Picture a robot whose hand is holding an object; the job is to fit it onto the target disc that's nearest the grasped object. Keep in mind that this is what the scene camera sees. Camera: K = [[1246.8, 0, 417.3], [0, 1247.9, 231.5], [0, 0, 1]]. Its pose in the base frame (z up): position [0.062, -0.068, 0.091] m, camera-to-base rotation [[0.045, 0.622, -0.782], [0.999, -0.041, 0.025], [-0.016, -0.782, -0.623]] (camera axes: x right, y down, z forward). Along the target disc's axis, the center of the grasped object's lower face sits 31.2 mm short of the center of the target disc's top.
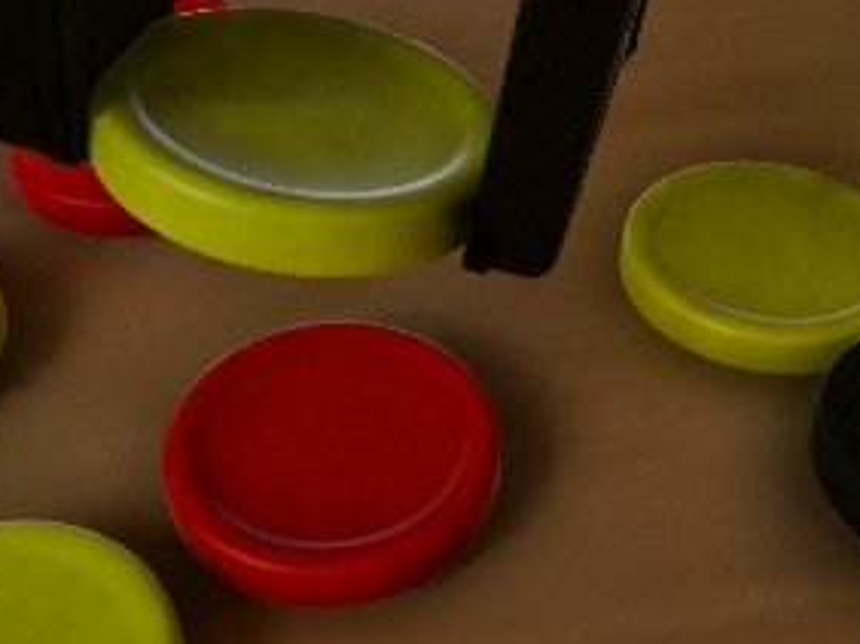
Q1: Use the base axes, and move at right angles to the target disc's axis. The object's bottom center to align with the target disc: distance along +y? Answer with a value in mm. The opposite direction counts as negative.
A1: 0.8
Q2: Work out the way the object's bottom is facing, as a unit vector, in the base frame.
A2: [0.06, -0.20, -0.98]
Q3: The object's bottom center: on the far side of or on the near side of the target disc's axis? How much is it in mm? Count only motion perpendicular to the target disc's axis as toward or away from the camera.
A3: 0.1 mm to the near side
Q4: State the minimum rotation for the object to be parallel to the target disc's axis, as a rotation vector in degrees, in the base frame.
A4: [12, 4, 0]
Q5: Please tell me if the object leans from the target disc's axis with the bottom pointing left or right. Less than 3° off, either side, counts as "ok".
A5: left
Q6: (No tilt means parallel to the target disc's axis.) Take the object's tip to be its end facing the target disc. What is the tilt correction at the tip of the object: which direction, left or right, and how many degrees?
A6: Right, 12°
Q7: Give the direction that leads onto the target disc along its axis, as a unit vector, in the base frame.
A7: [0.00, 0.00, -1.00]
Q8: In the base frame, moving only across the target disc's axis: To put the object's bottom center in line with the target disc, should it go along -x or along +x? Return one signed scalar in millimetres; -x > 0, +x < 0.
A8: 0.2
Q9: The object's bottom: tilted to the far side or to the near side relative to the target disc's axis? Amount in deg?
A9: 3° to the near side
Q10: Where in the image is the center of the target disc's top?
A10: (331, 431)
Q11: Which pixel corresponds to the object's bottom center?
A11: (297, 159)
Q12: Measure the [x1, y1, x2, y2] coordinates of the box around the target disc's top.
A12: [160, 318, 497, 571]
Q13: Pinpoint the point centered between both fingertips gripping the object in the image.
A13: (303, 141)
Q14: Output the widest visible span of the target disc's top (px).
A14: 339
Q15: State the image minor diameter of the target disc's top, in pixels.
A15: 252
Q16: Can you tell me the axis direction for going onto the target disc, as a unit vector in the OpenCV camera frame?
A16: [0.02, 0.78, 0.62]
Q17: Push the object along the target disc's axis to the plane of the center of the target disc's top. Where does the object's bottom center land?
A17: (322, 432)
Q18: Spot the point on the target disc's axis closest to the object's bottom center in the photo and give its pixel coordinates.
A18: (307, 157)
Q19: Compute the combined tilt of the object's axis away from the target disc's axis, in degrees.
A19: 12
